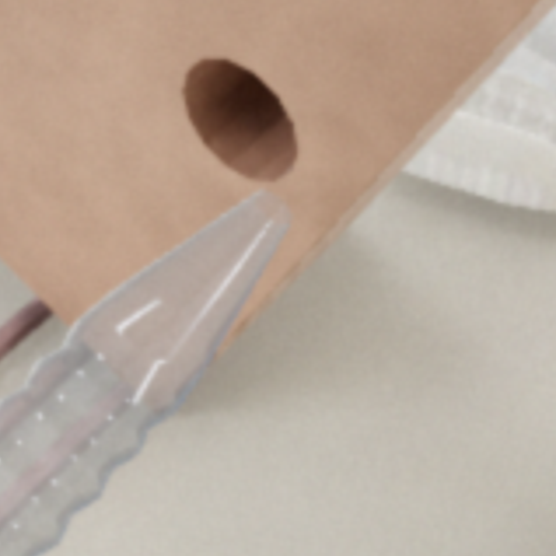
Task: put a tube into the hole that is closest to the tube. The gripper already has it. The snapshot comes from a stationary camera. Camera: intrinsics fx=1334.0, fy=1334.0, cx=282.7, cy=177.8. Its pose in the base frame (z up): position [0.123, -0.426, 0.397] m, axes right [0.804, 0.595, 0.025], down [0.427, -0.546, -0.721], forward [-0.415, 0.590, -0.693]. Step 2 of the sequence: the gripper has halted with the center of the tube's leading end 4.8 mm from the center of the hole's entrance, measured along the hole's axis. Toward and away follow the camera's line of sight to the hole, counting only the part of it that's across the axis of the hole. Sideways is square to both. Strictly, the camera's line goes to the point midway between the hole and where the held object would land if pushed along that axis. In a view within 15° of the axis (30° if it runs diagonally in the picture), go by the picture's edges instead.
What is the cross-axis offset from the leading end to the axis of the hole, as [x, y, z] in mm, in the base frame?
[-7.1, 0.0, 1.8]
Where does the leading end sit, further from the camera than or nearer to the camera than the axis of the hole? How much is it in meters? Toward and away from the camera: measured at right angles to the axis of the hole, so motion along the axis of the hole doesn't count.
nearer, 0.0023 m
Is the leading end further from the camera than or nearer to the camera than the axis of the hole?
nearer
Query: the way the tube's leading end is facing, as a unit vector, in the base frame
[-0.01, 1.00, 0.09]
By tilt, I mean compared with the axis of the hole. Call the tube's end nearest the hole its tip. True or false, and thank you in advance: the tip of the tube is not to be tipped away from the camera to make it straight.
False
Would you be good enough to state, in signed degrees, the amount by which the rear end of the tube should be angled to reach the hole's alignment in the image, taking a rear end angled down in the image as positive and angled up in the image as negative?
-3.6°
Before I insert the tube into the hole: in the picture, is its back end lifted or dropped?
Dropped
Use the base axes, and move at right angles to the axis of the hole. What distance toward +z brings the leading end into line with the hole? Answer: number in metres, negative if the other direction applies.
0.0018
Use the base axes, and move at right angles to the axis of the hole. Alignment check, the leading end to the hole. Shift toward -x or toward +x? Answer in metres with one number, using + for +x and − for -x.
-0.0071
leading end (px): [273, 207]
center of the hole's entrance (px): [239, 121]
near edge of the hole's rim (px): [271, 89]
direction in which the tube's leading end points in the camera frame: [0.58, -0.62, 0.53]
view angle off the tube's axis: 59.4°
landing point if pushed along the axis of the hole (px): [309, 174]
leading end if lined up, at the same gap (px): [201, 152]
